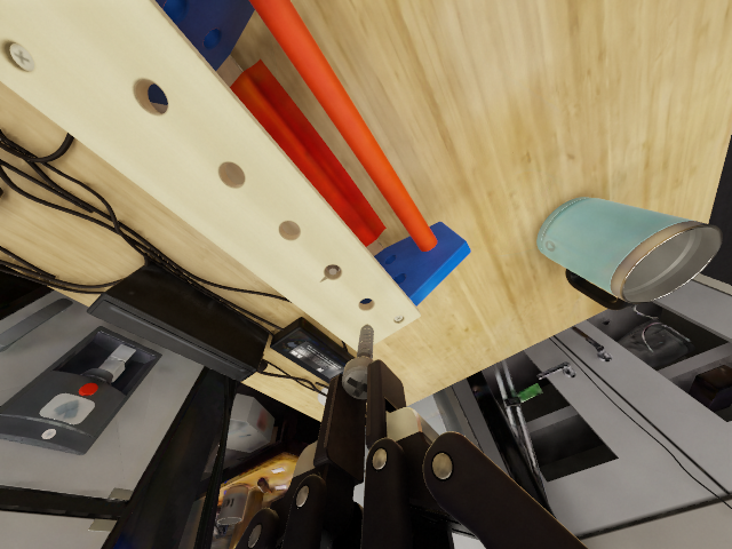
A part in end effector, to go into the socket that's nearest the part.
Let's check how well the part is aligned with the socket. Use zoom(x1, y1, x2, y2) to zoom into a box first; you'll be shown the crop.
zoom(300, 260, 430, 390)
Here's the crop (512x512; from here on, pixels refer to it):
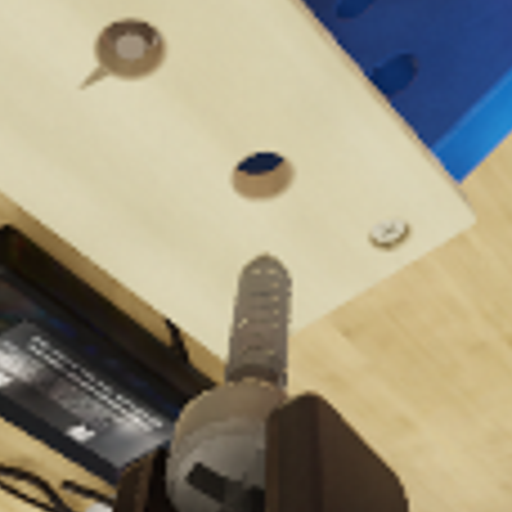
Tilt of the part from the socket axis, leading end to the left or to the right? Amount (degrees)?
8.3° right
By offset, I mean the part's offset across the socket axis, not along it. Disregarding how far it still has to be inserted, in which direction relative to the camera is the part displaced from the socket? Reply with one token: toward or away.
toward
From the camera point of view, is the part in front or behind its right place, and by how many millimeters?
In front, 3.7 mm
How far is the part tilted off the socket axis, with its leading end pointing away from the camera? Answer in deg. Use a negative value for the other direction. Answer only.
14.9
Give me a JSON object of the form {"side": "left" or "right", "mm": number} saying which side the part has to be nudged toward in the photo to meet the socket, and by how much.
{"side": "right", "mm": 2.5}
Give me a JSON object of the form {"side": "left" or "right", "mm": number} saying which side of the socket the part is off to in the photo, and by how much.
{"side": "left", "mm": 2.5}
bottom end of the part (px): [266, 266]
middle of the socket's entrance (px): [262, 177]
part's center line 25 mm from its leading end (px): [257, 360]
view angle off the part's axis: 32.3°
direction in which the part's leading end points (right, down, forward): [0.06, -0.32, 0.95]
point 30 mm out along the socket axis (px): [284, 287]
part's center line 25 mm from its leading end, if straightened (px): [288, 388]
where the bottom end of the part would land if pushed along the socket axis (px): [248, 165]
